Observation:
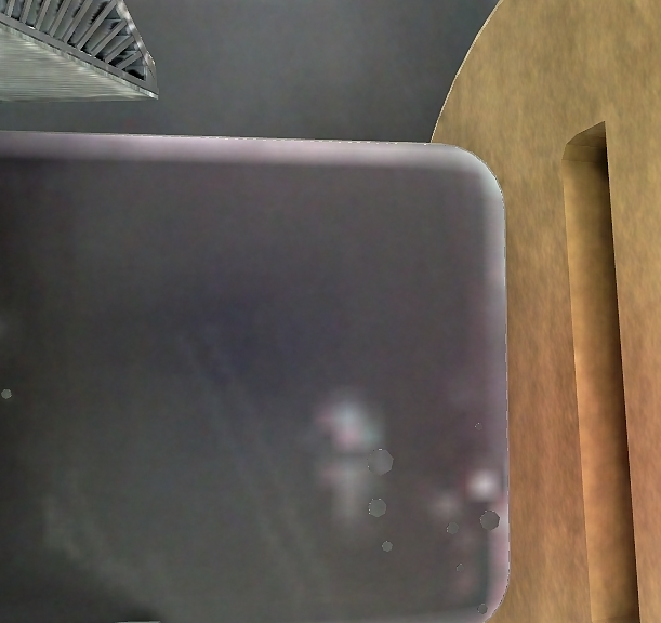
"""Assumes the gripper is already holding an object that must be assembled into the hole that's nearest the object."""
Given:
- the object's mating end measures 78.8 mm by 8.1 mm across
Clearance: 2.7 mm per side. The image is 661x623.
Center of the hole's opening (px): [599, 382]
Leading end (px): [503, 388]
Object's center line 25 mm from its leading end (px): [349, 391]
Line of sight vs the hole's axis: 54.9°
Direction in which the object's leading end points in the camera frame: [0.97, -0.01, 0.26]
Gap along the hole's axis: 13 mm
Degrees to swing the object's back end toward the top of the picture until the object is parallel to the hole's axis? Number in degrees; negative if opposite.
-0.4
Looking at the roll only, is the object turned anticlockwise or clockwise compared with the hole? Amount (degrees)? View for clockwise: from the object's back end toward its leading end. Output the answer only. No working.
Clockwise, 5.6°
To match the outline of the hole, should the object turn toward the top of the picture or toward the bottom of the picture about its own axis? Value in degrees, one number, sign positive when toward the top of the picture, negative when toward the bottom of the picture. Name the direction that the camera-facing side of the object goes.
5.6
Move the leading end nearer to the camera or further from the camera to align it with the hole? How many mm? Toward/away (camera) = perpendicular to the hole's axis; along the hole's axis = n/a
Nearer, 9 mm
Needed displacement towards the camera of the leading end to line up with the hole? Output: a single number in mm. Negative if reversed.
9
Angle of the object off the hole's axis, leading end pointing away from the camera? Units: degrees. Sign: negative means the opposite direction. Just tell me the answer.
-17.8
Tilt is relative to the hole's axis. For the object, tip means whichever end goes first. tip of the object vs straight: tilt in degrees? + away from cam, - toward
-17.8°
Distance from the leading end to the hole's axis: 9 mm
